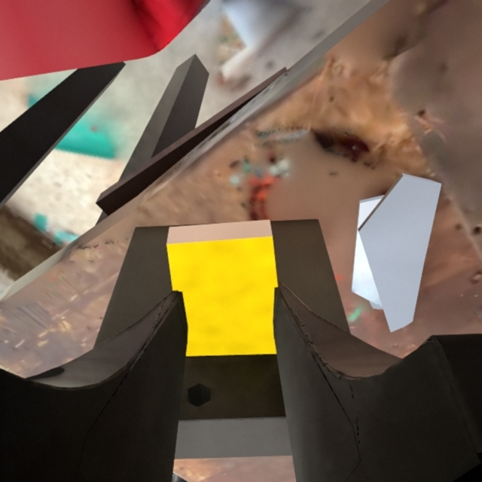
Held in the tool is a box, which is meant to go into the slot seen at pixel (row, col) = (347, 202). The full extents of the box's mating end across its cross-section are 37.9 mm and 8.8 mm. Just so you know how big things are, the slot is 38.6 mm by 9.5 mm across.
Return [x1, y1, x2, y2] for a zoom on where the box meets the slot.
[80, 150, 360, 430]
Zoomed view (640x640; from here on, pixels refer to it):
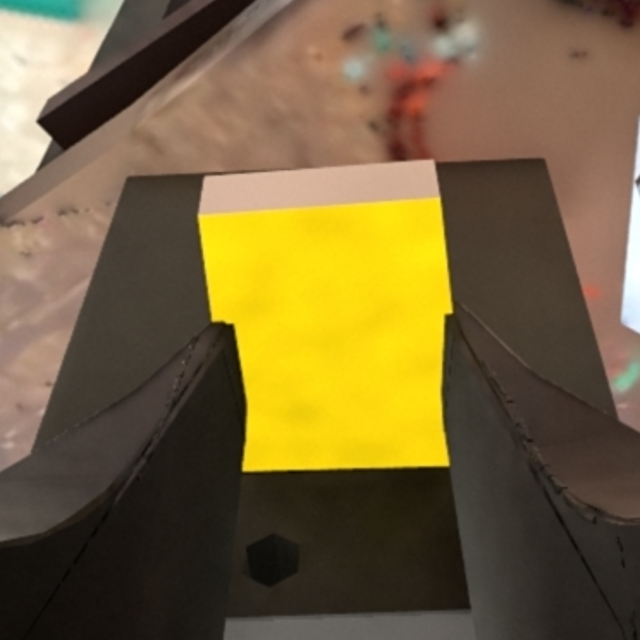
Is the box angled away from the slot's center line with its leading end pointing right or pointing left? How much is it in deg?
3° left
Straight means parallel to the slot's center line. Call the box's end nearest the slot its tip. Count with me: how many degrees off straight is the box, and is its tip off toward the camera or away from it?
2 degrees, away from the camera.
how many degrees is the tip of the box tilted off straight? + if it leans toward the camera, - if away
-2°
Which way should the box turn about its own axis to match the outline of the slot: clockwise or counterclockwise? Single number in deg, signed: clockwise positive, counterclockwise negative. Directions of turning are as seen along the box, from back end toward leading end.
+2
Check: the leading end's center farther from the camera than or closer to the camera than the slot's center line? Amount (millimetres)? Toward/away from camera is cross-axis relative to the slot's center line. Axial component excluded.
3.2 mm closer
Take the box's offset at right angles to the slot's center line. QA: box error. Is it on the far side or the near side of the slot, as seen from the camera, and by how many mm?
Near side, 3.2 mm
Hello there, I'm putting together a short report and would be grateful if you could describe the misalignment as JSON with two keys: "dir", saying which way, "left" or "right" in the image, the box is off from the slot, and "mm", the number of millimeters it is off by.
{"dir": "right", "mm": 11.4}
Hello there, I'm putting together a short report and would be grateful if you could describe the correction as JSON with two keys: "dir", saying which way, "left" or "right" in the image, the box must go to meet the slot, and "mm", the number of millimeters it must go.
{"dir": "left", "mm": 11.4}
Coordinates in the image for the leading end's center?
(350, 446)
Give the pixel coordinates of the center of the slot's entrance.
(280, 450)
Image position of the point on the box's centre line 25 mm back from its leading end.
(350, 334)
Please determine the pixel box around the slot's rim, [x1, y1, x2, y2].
[160, 424, 397, 477]
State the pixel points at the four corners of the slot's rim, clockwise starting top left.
(169, 433), (395, 424), (397, 468), (160, 477)
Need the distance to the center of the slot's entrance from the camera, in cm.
17.1 cm
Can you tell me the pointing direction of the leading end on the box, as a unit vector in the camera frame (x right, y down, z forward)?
[-0.01, 0.80, 0.59]
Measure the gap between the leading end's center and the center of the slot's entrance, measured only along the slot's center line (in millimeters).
2.3
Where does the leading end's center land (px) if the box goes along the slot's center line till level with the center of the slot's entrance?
(350, 456)
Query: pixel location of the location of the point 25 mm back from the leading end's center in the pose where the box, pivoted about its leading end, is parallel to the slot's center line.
(340, 332)
